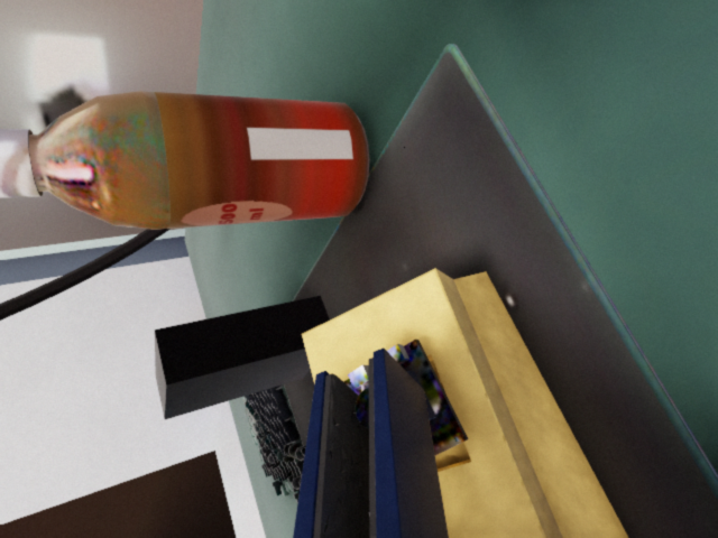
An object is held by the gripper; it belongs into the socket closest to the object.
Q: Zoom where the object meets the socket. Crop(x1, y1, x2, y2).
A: crop(170, 238, 470, 538)
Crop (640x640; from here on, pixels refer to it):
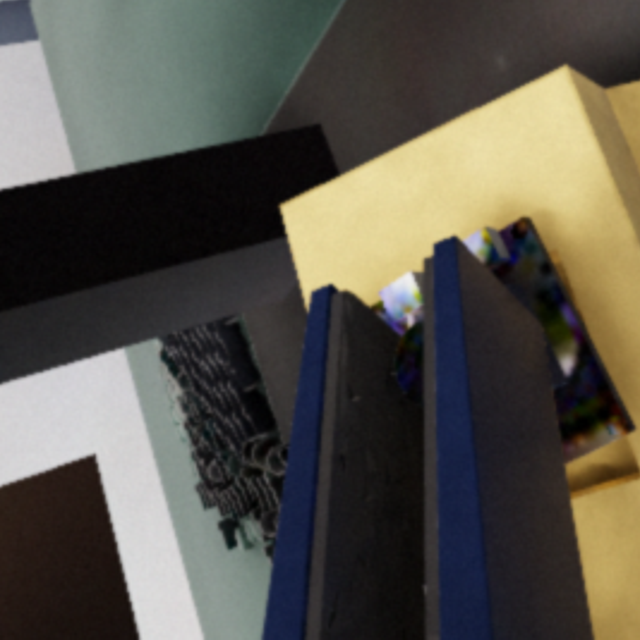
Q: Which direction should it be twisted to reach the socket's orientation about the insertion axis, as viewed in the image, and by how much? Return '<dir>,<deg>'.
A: clockwise,7
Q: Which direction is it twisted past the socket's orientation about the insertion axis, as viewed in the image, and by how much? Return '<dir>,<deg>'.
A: counterclockwise,7
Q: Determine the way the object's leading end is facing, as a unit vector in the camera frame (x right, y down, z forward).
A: [0.48, 0.23, 0.85]
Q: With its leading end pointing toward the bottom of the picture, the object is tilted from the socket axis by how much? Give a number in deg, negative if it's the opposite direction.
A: 1
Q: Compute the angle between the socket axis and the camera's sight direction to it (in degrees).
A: 24
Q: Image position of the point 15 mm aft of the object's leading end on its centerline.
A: [448, 371]
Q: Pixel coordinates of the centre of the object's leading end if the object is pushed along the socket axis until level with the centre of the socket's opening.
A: [497, 367]
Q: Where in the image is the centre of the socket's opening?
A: [498, 392]
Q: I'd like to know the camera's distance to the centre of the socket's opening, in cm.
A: 17.7 cm
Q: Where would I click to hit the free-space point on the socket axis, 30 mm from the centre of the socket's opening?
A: [416, 408]
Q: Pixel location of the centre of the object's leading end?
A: [487, 368]
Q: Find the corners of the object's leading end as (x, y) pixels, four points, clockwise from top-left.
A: [362, 316], [530, 217], [636, 429], [443, 523]
